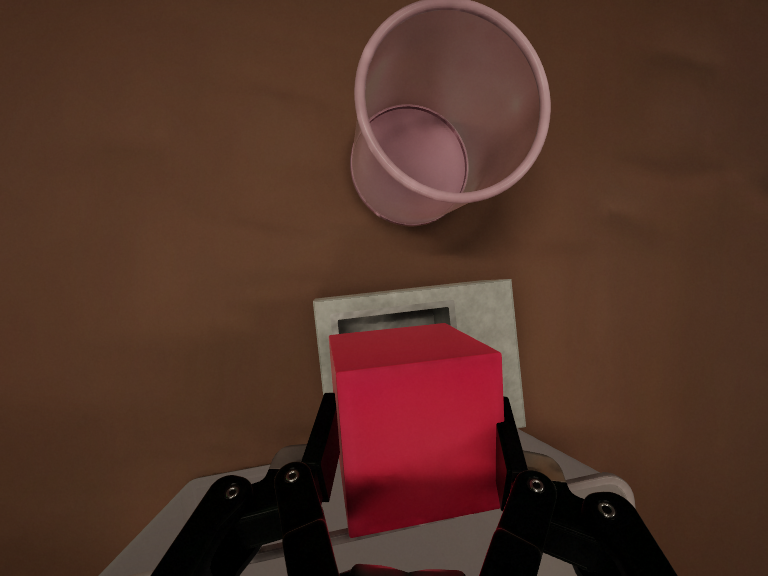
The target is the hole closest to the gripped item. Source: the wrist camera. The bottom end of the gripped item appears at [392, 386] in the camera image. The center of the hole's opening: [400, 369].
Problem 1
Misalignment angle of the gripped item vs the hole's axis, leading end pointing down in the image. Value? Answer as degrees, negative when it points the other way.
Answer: -5
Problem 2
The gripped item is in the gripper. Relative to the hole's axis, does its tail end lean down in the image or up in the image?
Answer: down
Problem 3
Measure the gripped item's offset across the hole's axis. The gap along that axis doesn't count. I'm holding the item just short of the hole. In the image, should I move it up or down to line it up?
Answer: up
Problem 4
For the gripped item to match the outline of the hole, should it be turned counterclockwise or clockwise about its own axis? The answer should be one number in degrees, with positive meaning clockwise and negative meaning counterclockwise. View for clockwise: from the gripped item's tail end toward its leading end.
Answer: -1
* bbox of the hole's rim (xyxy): [337, 306, 460, 434]
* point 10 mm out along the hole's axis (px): [403, 373]
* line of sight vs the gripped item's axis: 23 degrees
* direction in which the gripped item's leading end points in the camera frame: [-0.18, -0.09, 0.98]
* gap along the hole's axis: 0.0172 m
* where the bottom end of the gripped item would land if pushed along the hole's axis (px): [387, 378]
